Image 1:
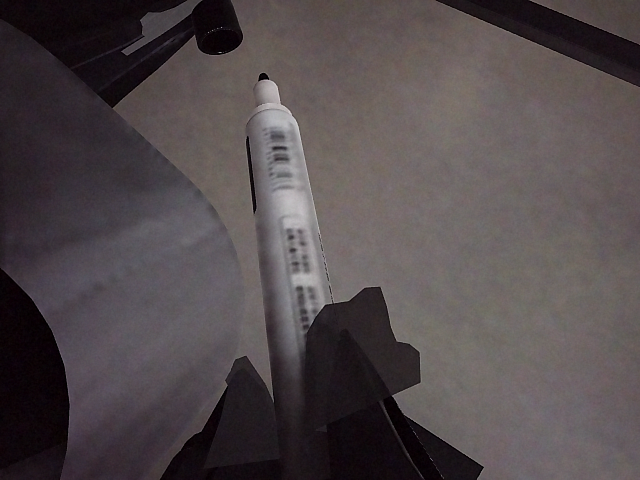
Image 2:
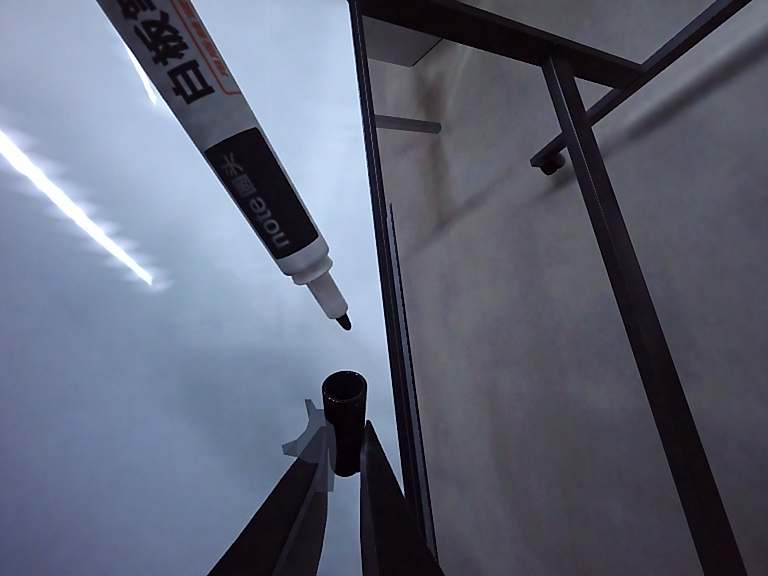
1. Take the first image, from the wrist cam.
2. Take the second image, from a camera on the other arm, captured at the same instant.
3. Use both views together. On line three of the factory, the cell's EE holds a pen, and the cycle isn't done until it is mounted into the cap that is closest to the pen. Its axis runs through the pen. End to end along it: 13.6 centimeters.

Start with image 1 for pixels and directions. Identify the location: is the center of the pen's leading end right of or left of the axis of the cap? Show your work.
Leading end at (263, 74), cap at (220, 42)
Gap along the axis ≈ 14.6 mm
Pushed straight in, it lands at (250, 33)
Its miss has a component of 31.2 px right
Scale that way ≈ 3.25 px/mm
Offset = 31.2 / 3.25 = 9.6 mm
So: right
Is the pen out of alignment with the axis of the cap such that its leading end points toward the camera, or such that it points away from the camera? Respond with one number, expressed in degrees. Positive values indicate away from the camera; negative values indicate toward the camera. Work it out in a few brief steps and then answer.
If it were straight, the pen would be seen about 61° from end-on
It's seen about 34° from end-on
Its tail end leans 61 - 34 = 27° toward the camera, so its leading end points away from the camera
So: 27
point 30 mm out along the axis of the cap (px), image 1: (245, 128)
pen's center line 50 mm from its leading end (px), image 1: (280, 187)
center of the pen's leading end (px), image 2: (349, 329)
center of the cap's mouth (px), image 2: (344, 385)
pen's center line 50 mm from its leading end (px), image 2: (258, 182)
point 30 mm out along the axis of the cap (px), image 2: (344, 301)
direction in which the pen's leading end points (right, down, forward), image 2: [0.40, 0.80, 0.45]
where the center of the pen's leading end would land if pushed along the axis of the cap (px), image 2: (349, 365)
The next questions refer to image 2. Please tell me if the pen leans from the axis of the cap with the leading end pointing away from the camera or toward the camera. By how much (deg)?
away, 1°
